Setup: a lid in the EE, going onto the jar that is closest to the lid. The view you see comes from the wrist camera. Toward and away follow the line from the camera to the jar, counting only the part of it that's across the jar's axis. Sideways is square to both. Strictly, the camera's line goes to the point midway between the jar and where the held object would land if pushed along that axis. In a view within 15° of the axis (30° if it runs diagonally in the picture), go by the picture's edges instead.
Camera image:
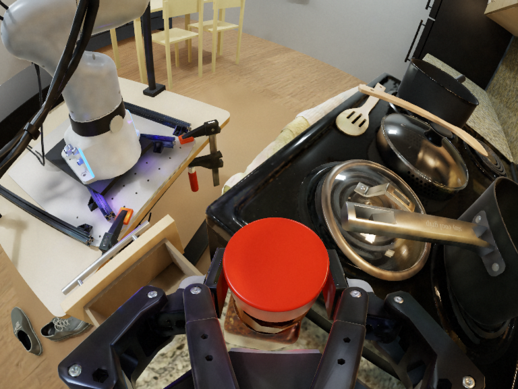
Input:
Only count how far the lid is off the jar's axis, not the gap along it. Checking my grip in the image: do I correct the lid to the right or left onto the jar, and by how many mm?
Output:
Right, 4 mm
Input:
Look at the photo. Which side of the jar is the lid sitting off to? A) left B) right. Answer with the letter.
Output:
A
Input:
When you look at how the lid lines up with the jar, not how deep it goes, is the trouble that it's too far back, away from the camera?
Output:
Yes
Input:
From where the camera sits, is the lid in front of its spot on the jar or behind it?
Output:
behind
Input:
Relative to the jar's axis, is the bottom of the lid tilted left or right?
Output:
right
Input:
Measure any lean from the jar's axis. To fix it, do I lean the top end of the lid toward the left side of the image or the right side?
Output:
Right side
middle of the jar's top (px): [276, 290]
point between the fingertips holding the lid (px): [276, 260]
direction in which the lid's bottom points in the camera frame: [0.04, 0.63, 0.77]
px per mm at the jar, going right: 1.6
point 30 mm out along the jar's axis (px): [287, 274]
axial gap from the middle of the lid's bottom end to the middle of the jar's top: 6 mm
